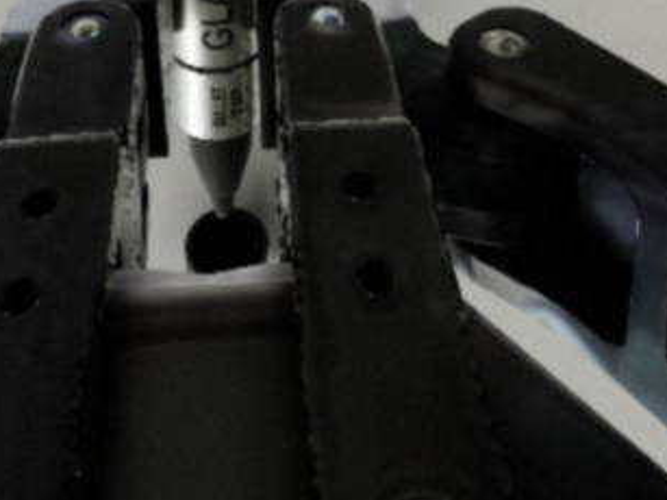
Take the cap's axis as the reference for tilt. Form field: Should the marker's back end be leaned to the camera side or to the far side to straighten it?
The back end should be leaned 3° to the camera side.

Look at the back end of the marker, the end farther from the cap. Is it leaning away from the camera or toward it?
Away

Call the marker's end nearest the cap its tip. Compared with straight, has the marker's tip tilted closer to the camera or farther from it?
Closer to the camera.

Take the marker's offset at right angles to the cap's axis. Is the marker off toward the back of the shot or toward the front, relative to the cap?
Toward the front
